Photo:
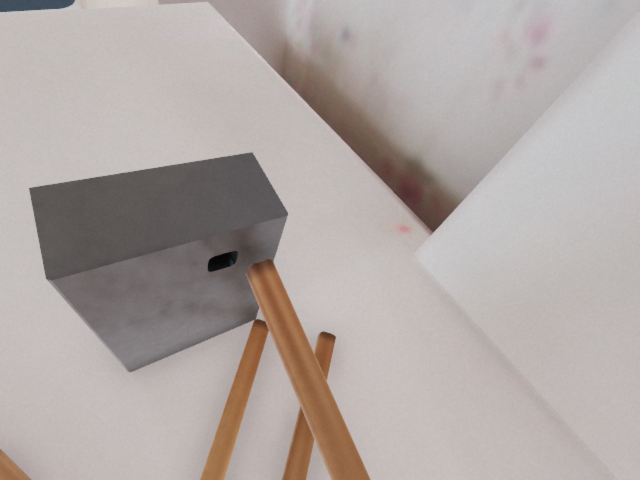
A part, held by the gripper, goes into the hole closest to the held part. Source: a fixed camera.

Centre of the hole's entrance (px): (222, 261)
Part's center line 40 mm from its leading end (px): (317, 402)
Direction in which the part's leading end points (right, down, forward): [-0.43, -0.86, 0.26]
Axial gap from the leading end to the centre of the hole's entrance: 3 mm
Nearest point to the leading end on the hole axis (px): (227, 271)
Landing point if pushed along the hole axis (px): (253, 255)
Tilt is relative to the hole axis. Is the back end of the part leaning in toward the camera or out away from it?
away
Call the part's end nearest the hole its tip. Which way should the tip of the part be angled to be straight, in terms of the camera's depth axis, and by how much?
Away from the camera, 8°
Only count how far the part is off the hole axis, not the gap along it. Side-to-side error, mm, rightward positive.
8 mm
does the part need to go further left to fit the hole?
yes
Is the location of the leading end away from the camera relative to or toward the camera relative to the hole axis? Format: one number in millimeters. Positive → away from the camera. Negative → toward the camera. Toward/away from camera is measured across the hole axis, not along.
+5
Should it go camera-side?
Yes.
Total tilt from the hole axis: 9°
